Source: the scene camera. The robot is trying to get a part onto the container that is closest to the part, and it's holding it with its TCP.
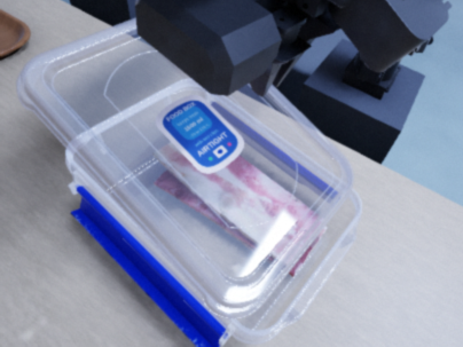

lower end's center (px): x=203, y=138
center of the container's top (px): x=218, y=175
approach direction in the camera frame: [-0.18, 0.66, 0.73]
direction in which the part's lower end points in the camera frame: [-0.38, 0.49, 0.78]
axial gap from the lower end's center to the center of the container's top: 3.04 cm
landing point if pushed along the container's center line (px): x=203, y=163
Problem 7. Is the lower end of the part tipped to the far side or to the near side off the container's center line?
far side
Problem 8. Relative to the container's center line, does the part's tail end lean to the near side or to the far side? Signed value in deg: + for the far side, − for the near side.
-11
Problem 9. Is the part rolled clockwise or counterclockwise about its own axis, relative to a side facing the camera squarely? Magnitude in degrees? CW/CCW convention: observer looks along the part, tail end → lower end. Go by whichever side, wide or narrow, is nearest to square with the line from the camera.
clockwise, 30°
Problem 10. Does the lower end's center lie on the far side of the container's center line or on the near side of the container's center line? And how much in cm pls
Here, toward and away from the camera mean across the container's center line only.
far side, 1.10 cm
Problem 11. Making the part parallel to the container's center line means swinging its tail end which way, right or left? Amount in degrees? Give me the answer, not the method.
left, 11°
